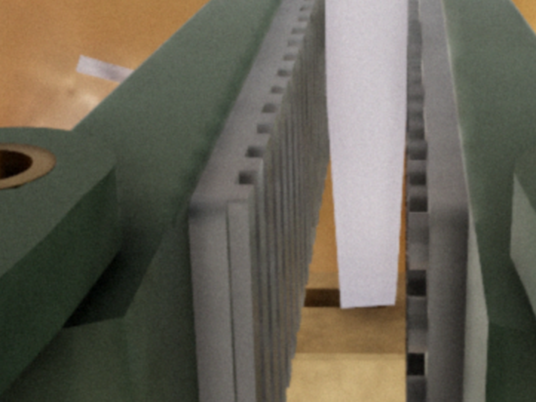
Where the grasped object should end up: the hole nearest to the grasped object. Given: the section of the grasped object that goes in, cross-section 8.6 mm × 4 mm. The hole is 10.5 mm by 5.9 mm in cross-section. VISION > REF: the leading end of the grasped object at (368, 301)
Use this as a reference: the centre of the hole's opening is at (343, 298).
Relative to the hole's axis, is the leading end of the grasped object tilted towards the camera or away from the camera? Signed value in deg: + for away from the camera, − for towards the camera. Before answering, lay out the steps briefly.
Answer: Leading end at (368, 301)
30 mm back along its center line: (365, 51)
If it were straight, that would be at (365, 47)
The difference has a component of 3.5 px towards the camera
At about 1.66 px/mm, that's 3.5 / 1.66 = 2.1 mm
Its tail end leans asin(2.1 / 30) = 4° that way, so its leading end points away from the camera
So: 4

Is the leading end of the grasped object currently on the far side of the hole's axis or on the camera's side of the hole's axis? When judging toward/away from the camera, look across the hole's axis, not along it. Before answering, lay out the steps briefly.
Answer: Leading end at (368, 301), hole at (343, 298)
Gap along the axis ≈ 0.5 mm
Pushed straight in, it lands at (368, 304)
Its miss has a component of 7.3 px towards the camera
Scale that way ≈ 3.32 px/mm
Offset = 7.3 / 3.32 = 2.2 mm
So: Camera's side
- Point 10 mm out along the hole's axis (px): (341, 218)
